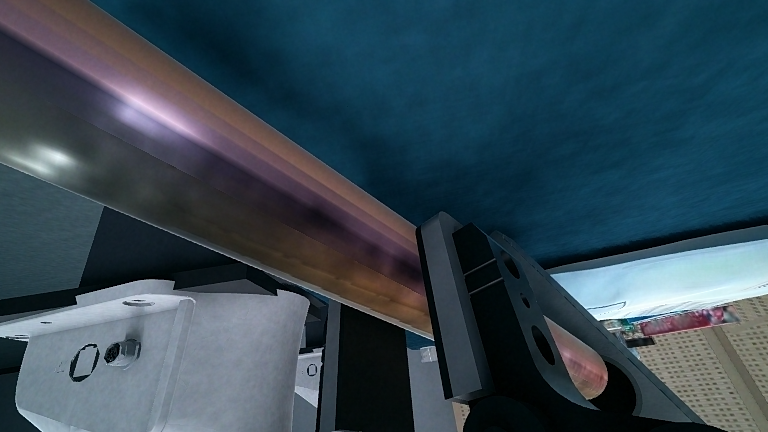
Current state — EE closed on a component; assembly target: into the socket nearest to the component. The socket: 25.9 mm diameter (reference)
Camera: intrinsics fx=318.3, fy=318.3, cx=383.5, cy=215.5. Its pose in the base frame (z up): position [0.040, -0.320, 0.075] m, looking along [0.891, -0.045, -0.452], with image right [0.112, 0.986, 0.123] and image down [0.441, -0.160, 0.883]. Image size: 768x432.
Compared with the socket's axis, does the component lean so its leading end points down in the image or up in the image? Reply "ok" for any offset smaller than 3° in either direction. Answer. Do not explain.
Down
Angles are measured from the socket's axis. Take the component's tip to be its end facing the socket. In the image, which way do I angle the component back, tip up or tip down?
Tip up
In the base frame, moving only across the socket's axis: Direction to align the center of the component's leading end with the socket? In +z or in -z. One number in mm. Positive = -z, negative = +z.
-8.6
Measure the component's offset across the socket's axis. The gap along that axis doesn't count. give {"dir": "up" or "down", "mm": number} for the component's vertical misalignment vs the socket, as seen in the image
{"dir": "up", "mm": 7.7}
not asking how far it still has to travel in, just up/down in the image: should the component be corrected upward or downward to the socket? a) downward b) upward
a
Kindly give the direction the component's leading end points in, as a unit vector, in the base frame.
[0.77, 0.59, 0.25]
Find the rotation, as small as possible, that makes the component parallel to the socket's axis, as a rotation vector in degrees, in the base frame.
[-8, 12, -3]
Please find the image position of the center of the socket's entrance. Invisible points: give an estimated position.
(600, 389)
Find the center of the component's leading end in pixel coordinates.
(578, 371)
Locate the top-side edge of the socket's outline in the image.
(593, 358)
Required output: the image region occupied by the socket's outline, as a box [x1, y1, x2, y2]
[568, 358, 635, 422]
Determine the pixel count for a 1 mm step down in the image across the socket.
2.5
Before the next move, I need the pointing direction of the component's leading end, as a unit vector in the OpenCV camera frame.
[0.70, 0.47, 0.54]
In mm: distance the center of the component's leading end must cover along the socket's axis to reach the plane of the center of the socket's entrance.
Hard to tell when looking along the axis: about 0 to 12 mm. A look from the side would help.
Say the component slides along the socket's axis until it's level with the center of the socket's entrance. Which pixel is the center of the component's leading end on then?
(582, 370)
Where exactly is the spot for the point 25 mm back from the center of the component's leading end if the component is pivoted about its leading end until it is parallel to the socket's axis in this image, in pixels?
(565, 375)
